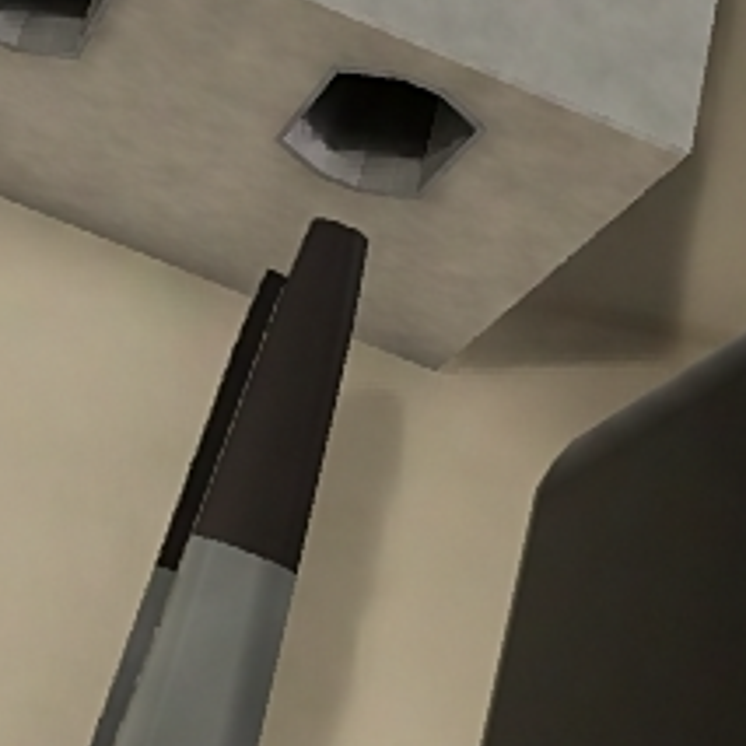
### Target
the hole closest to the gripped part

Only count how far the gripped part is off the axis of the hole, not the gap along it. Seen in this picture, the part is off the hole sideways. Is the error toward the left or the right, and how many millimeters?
Toward the left, 2.7 mm

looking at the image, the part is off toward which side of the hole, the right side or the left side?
the left side

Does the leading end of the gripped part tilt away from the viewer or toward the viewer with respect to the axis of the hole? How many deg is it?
toward, 3 degrees

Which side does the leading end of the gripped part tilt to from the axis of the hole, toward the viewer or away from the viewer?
toward

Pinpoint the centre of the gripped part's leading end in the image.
[315, 256]

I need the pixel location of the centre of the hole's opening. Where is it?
[378, 134]

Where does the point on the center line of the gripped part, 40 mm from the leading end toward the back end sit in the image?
[190, 687]

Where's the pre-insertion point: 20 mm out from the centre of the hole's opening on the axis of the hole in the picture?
[329, 322]

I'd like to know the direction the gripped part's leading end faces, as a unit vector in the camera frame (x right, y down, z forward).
[0.29, -0.83, 0.48]

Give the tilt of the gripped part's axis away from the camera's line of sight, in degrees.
65 degrees

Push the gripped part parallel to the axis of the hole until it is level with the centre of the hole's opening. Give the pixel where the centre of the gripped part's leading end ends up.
[349, 128]

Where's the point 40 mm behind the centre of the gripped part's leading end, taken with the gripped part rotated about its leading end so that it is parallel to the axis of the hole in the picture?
[200, 681]

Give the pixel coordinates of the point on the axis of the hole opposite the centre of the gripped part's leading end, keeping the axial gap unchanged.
[344, 263]
